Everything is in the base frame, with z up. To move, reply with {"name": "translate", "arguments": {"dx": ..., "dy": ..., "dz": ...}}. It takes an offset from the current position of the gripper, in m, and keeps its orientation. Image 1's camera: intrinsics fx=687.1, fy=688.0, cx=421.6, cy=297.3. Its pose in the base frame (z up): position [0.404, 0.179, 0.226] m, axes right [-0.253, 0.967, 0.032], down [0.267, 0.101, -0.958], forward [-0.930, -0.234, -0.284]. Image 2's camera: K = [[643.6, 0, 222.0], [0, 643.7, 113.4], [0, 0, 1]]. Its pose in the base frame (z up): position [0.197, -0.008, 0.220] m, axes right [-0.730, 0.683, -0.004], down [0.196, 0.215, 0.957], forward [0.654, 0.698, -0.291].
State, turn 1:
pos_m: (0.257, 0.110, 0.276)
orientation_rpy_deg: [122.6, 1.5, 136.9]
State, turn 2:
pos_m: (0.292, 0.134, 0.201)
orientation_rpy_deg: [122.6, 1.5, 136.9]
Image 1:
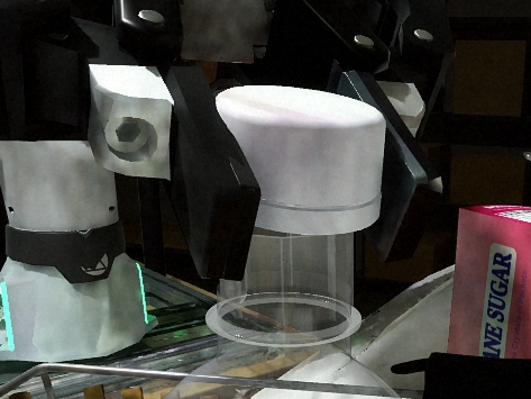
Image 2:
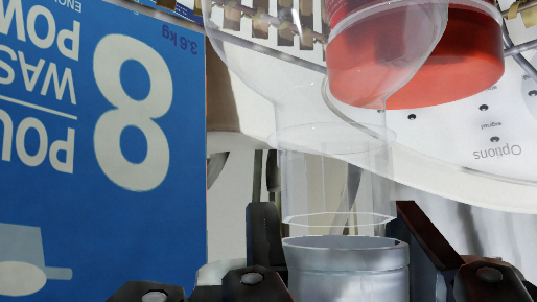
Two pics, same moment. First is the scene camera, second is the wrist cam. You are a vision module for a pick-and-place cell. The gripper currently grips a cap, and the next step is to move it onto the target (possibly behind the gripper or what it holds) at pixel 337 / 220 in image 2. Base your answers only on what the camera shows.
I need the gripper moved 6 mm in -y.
{"name": "translate", "arguments": {"dx": 0.000, "dy": -0.006, "dz": 0.000}}
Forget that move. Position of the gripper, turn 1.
(0.257, 0.110, 0.276)
